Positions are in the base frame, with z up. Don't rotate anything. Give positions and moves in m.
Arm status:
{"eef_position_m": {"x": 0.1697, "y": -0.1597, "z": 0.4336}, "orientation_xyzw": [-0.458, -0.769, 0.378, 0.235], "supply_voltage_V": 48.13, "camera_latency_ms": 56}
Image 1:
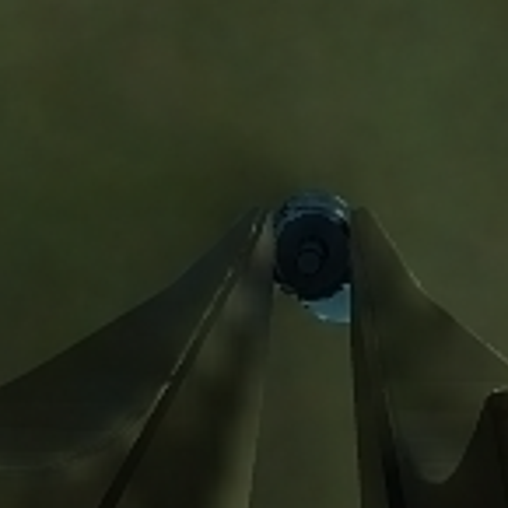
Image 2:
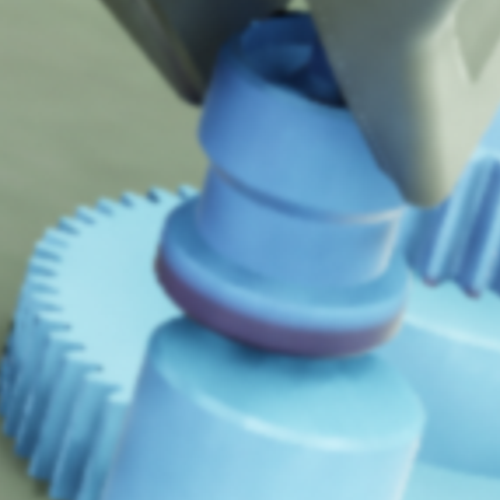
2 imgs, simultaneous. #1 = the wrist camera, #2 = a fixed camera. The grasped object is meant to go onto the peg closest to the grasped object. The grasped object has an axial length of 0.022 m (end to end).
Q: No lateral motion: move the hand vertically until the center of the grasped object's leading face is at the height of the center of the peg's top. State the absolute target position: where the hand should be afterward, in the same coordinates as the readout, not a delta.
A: {"x": 0.1697, "y": -0.1597, "z": 0.4321}

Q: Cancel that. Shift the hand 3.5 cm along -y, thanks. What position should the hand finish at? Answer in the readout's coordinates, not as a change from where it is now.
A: {"x": 0.1697, "y": -0.1947, "z": 0.4336}
